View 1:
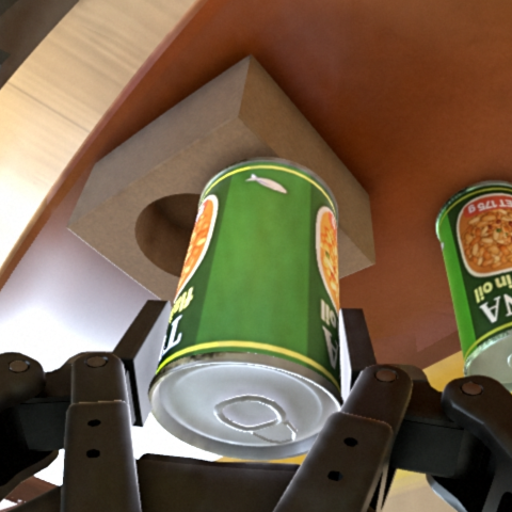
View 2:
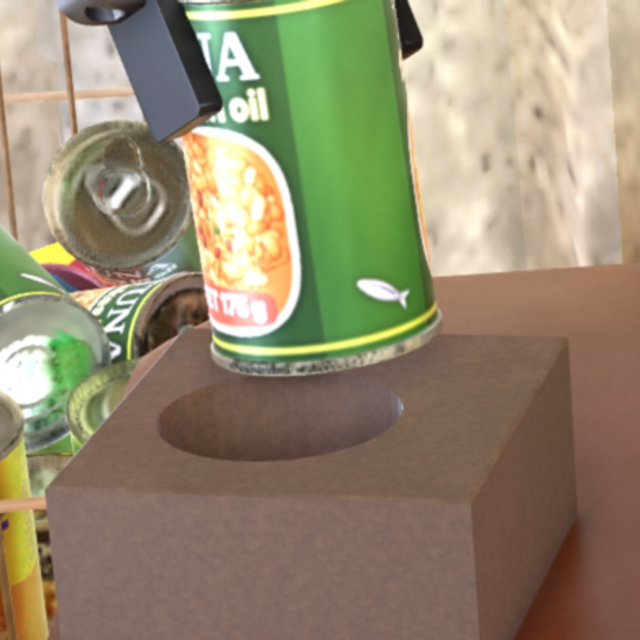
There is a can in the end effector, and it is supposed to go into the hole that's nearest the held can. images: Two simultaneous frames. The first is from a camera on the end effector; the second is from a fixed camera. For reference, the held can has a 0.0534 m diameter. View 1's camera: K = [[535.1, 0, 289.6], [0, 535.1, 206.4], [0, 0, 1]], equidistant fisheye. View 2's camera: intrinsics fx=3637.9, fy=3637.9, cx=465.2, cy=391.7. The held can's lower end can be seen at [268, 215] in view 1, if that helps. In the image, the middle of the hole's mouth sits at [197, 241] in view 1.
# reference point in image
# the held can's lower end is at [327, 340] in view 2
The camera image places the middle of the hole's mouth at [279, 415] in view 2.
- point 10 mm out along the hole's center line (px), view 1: [193, 259]
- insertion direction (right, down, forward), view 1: [0.03, -0.68, 0.73]
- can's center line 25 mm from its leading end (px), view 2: [312, 236]
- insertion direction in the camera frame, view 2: [0.06, 0.93, 0.35]
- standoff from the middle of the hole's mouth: 4.0 mm
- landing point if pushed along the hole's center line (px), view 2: [329, 357]
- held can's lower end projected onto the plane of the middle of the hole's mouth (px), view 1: [268, 208]

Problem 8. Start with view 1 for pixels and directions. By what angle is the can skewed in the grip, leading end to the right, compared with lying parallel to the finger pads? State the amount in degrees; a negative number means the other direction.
0

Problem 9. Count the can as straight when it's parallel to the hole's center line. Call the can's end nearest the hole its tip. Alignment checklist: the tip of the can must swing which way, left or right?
left

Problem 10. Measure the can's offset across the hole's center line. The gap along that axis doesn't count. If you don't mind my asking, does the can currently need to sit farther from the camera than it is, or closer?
farther

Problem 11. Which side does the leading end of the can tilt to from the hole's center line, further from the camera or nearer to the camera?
further

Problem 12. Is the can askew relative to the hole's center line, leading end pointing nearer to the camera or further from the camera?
further

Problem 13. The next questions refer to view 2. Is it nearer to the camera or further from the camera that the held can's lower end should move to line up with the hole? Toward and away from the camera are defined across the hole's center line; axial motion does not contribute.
nearer

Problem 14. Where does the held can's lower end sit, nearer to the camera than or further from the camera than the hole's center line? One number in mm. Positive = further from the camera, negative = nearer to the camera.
34.8
